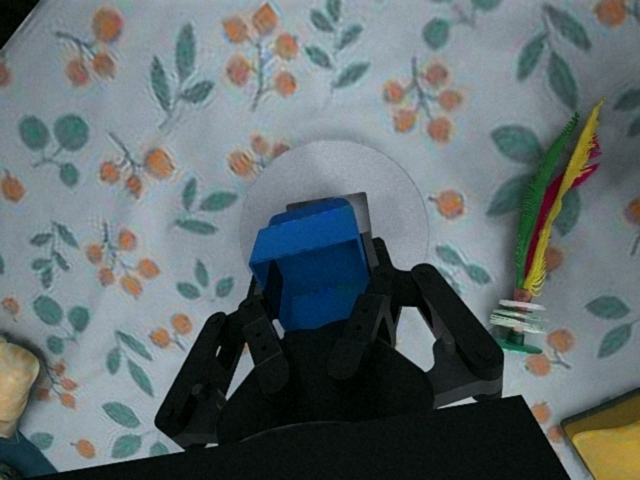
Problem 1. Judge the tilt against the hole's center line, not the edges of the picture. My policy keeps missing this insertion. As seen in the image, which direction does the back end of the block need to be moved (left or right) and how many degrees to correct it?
Left, 6 degrees
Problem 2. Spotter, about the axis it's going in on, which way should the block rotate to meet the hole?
Clockwise
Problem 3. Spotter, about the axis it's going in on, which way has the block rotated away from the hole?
Counterclockwise
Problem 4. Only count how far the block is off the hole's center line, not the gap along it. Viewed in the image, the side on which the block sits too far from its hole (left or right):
Left
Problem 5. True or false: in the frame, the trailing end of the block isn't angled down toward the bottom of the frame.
False
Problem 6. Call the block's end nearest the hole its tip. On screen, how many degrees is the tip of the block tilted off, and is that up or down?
22°, up
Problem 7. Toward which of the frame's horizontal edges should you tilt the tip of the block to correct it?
Toward the bottom edge
